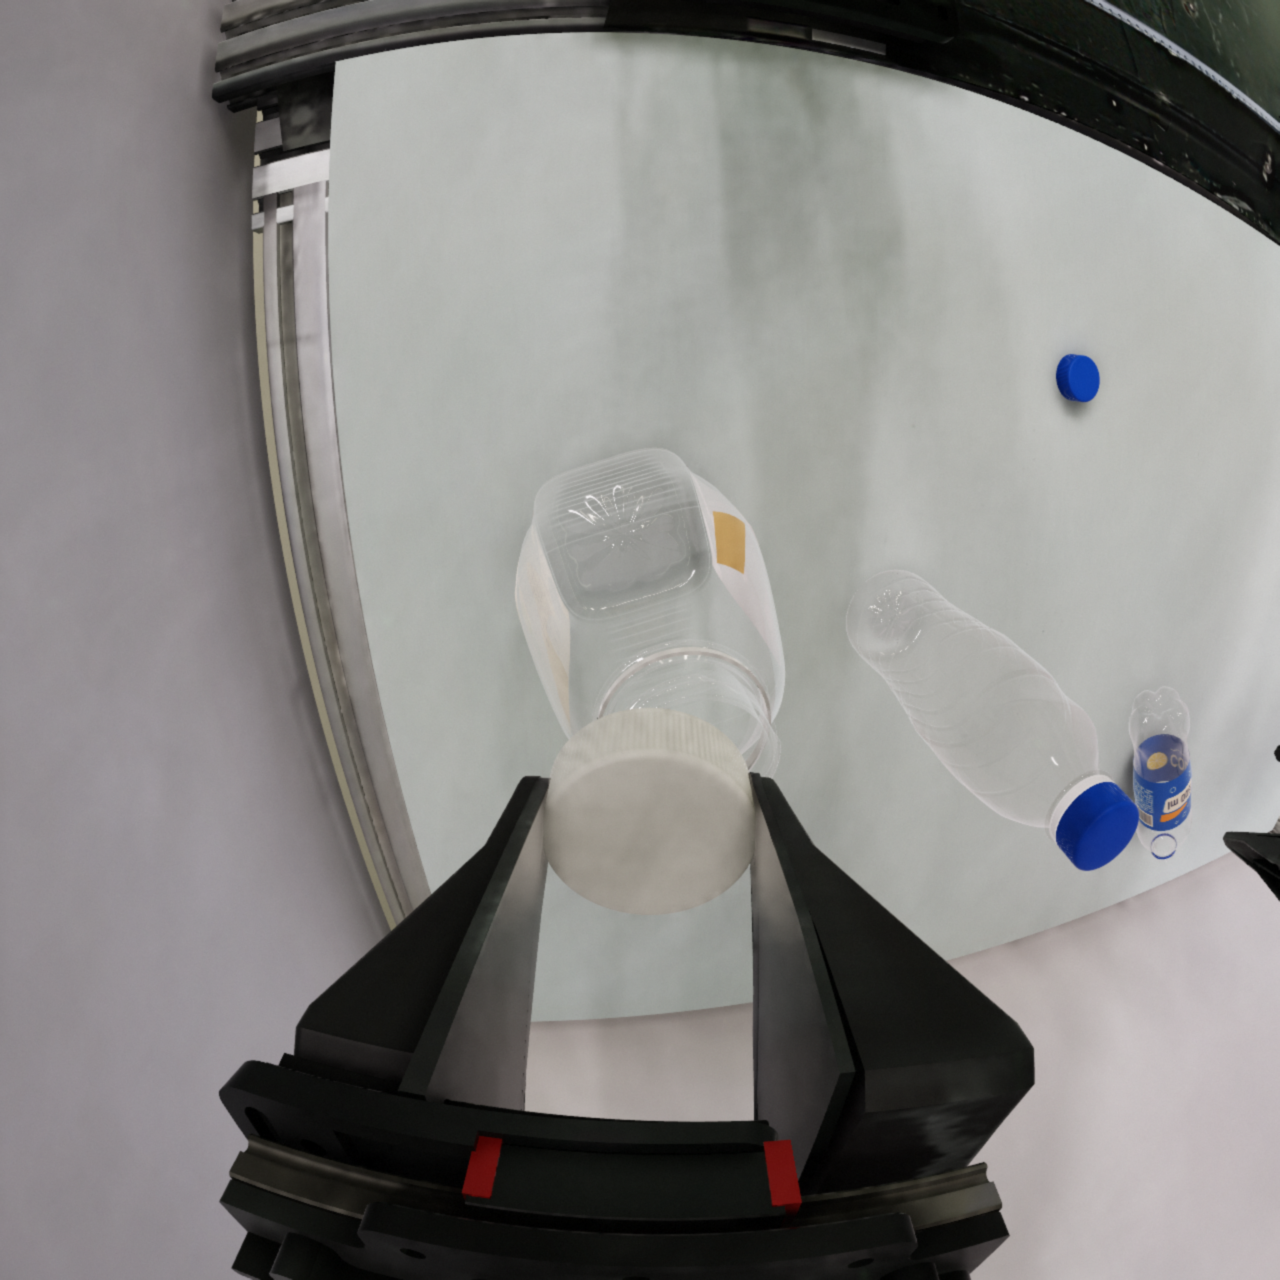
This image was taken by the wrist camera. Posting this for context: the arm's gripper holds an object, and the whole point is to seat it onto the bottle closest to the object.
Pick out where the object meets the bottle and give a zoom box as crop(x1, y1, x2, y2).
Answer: crop(450, 510, 940, 1000)
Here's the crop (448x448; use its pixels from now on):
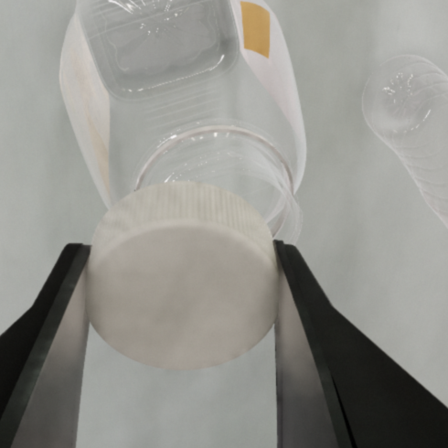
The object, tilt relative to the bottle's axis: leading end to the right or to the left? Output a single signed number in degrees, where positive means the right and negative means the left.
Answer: 6.6
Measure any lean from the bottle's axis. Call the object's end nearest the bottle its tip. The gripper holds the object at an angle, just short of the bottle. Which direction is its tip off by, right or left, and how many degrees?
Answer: Right, 6.6 degrees
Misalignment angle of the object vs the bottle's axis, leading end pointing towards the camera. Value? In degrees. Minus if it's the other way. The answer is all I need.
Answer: -2.6
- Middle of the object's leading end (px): [182, 261]
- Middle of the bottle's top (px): [225, 236]
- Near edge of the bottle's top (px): [211, 170]
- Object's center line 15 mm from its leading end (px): [182, 303]
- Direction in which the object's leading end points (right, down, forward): [0.02, -0.38, 0.92]
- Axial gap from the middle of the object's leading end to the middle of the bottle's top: 5.7 mm
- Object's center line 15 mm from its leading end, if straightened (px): [190, 303]
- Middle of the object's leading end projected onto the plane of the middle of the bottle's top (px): [179, 246]
